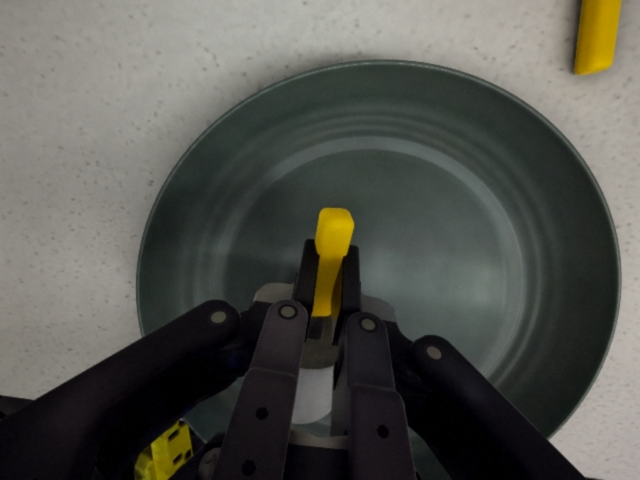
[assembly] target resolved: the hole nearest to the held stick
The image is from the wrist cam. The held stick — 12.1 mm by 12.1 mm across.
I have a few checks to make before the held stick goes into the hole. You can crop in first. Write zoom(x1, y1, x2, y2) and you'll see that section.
zoom(250, 210, 390, 350)
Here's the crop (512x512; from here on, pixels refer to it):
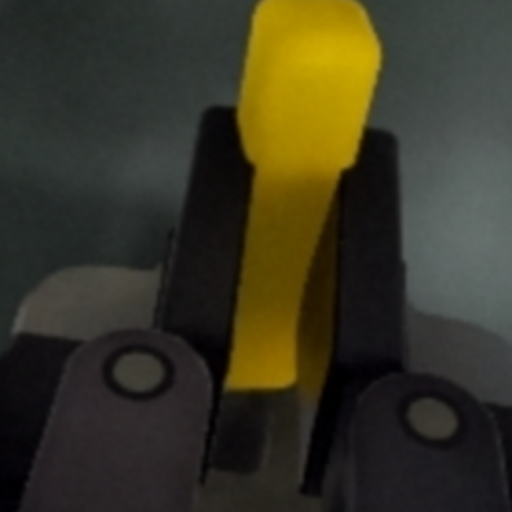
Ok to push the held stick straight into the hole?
Not yet. Swing the held stick's tail end 4 degrees farther from the camera, pivoting on its leading end. Twist it 14 degrees clockwise, as seen from its tail end. Shift the held stick 2.2 mm left and 4.7 mm closer to the camera. Then guide it straight in.
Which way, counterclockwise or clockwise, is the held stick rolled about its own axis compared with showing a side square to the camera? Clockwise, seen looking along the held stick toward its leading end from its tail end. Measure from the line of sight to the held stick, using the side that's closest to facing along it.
counterclockwise
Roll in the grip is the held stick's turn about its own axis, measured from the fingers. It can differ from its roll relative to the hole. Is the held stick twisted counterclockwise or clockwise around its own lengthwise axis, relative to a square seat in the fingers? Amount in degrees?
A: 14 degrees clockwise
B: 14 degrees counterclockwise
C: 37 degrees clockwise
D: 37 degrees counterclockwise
B
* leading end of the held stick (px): (247, 361)
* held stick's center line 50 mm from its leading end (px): (316, 36)
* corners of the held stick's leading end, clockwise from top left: (199, 328), (282, 327), (297, 395), (209, 397)
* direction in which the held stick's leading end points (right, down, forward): [-0.15, 0.80, 0.58]
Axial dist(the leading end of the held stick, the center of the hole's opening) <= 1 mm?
no
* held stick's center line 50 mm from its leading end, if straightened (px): (317, 18)
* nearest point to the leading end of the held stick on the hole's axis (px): (225, 383)
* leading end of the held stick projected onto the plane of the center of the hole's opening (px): (239, 402)
